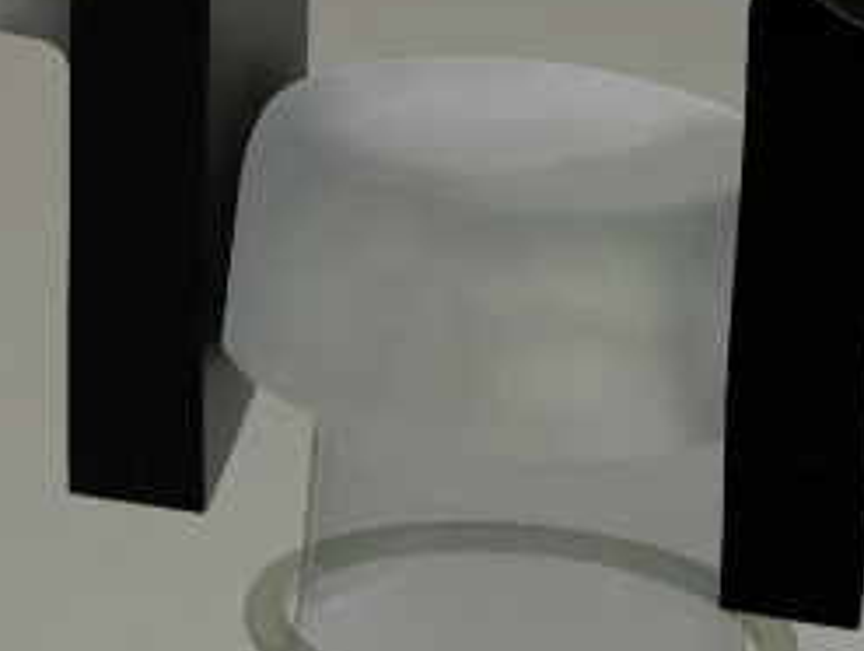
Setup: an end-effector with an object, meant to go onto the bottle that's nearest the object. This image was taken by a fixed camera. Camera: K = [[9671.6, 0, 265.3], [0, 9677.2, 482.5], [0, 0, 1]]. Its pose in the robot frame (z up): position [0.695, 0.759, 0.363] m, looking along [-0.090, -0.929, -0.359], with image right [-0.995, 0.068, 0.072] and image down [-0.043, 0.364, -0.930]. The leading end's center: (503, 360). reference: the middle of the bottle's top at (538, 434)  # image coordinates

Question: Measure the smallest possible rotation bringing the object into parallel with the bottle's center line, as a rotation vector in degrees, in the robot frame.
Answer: [0, 1, 0]
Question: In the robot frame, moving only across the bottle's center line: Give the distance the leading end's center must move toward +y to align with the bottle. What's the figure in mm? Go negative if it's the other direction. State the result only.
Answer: -2.1
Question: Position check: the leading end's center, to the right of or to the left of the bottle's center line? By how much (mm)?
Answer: Left, 2.1 mm
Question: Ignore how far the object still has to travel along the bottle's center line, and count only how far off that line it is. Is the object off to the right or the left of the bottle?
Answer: It's off to the left.
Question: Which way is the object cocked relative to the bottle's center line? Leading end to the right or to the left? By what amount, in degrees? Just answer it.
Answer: Left, 1 degree
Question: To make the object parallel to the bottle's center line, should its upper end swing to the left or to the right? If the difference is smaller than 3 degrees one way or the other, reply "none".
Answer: none
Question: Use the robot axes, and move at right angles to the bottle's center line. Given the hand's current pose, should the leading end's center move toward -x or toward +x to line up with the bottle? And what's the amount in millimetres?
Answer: -x, 2.3 mm
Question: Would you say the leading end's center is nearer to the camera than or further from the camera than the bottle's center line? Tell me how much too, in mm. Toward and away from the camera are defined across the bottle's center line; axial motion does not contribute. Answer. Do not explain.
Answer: Nearer, 2.4 mm
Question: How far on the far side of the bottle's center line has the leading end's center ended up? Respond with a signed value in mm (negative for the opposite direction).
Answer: -2.4
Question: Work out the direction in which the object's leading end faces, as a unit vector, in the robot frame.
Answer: [0.01, 0.01, -1.00]
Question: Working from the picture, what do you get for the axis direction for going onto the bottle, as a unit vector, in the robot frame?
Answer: [0.00, 0.00, -1.00]
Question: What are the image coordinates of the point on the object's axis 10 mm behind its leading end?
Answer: (522, 168)
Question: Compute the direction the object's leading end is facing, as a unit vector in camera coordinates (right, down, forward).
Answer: [-0.09, 0.93, 0.35]
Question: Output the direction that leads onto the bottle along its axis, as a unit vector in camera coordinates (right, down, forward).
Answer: [-0.07, 0.93, 0.36]
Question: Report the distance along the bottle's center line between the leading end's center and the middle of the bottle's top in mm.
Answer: 4.6 mm
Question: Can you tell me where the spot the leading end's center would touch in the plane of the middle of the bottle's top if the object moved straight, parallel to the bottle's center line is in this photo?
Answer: (495, 447)
